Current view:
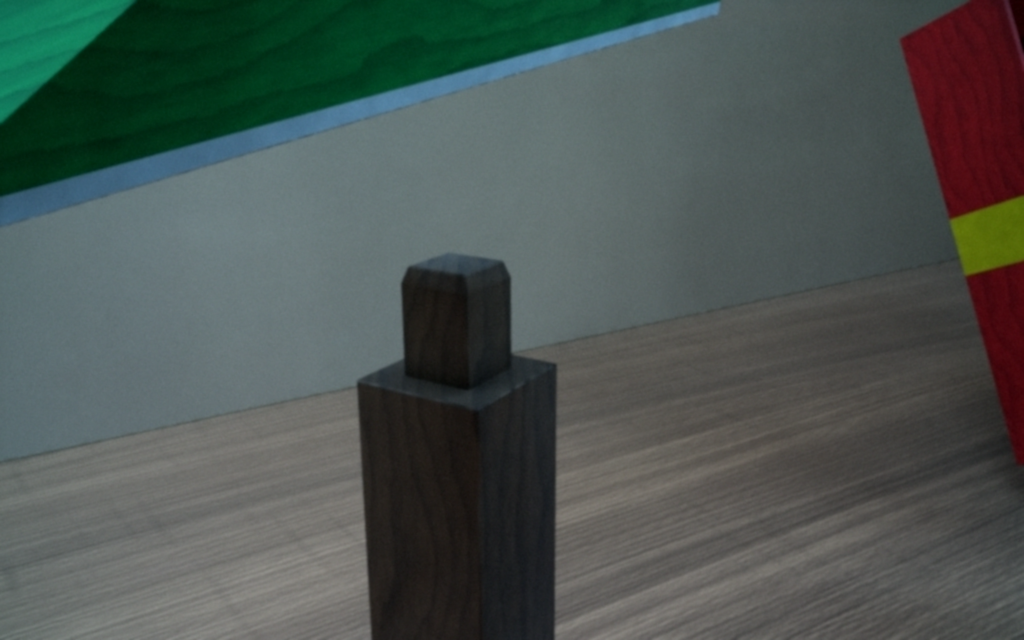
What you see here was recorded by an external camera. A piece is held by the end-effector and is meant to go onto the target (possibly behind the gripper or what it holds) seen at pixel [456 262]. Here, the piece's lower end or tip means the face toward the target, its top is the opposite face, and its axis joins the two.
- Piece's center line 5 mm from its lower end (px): [445, 26]
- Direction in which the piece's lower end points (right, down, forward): [-0.12, 0.87, 0.47]
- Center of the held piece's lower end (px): [442, 57]
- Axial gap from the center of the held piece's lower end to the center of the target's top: 0.0345 m
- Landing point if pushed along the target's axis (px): [447, 264]
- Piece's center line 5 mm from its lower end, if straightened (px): [441, 25]
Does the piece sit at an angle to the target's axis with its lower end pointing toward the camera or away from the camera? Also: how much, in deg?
Away, 12°
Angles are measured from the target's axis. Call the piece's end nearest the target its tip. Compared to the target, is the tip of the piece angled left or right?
Left.
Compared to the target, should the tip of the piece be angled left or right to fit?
Right.
